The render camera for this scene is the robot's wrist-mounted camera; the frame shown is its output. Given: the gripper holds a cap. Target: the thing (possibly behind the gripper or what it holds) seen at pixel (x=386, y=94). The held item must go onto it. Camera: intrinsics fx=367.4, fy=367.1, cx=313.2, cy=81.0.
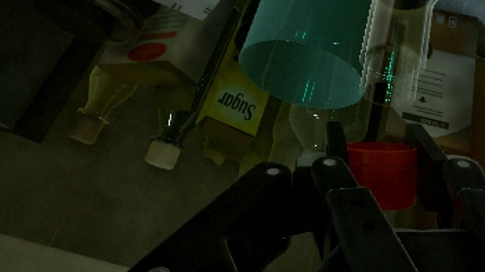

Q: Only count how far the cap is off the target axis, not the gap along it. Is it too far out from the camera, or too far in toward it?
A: Too far in toward the camera, 3 mm.

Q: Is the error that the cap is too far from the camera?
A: No

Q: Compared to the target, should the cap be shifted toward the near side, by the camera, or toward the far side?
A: Toward the far side, 3 mm.

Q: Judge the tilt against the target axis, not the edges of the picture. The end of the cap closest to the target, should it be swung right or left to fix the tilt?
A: It should be swung right.

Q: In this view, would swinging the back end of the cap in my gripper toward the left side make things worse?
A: No

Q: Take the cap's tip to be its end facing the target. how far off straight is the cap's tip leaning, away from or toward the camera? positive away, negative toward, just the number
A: -27°

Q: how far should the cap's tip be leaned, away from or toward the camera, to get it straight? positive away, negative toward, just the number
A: +27°
